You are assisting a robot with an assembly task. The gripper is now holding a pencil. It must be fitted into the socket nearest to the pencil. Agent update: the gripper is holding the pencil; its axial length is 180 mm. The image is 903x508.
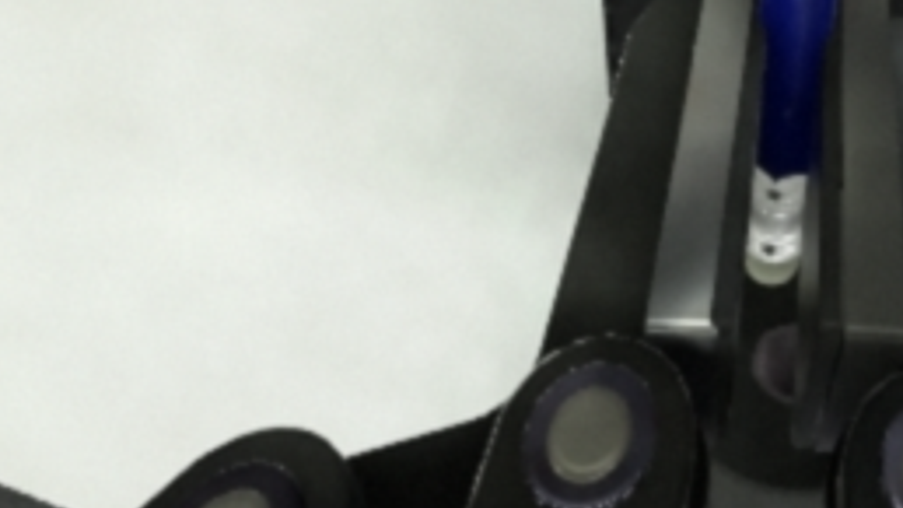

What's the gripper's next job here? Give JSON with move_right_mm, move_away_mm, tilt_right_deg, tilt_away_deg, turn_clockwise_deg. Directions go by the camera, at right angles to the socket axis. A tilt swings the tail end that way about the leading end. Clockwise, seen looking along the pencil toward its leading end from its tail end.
{"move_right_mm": 3.6, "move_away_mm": -3.3, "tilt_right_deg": -1, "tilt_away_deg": 6, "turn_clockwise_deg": 0}
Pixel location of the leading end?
(770, 271)
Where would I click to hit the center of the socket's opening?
(796, 361)
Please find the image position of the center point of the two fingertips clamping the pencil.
(792, 19)
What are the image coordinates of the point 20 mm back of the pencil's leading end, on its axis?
(784, 132)
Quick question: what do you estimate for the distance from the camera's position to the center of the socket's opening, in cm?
10.9 cm
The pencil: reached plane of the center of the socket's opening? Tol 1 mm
No
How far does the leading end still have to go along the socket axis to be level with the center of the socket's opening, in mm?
9 mm
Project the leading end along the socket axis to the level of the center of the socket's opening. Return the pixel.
(765, 332)
